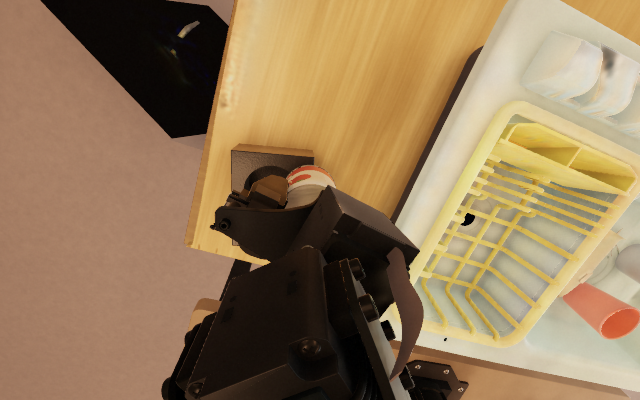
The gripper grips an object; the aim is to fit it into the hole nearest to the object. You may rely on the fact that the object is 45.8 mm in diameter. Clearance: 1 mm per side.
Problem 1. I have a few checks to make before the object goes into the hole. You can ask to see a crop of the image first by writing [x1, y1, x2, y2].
[200, 70, 430, 300]
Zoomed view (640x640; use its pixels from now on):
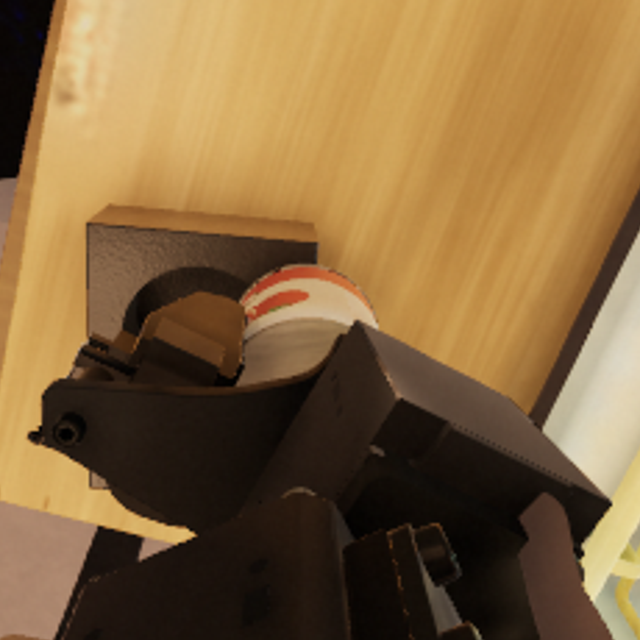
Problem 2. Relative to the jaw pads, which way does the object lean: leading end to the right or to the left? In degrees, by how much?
0°
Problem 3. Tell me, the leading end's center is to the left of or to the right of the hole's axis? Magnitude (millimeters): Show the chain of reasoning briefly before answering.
Leading end at x=305, y=335, hole at x=199, y=341
Gap along the axis ≈ 2.1 mm
Pushed straight in, it lands at x=304, y=333
Its miss has a component of 104.4 px to the right
Scale that way ≈ 3.21 px/mm
Offset = 104.4 / 3.21 = 32.5 mm
=> right, 32.5 mm
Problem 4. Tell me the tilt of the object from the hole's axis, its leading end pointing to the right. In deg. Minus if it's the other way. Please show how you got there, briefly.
Leading end at x=305, y=335
20 mm back along its center line: x=306, y=357
If it were straight, that would be at x=307, y=358
The difference has a component of 1.8 px to the left
At about 3.48 px/mm, that's 1.8 / 3.48 = 0.5 mm
Its tail end leans asin(0.5 / 20) = 1° that way, so its leading end points to the right
=> +1
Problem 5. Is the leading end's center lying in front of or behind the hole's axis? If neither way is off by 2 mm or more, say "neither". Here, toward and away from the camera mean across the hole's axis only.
in front
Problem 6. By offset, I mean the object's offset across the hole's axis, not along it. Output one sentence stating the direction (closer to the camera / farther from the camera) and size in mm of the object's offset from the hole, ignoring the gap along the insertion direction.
The object is 5.3 mm closer to the camera.
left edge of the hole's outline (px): x=121, y=335
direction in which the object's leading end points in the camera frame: [-0.05, -0.35, 0.94]
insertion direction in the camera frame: [-0.08, -0.36, 0.93]
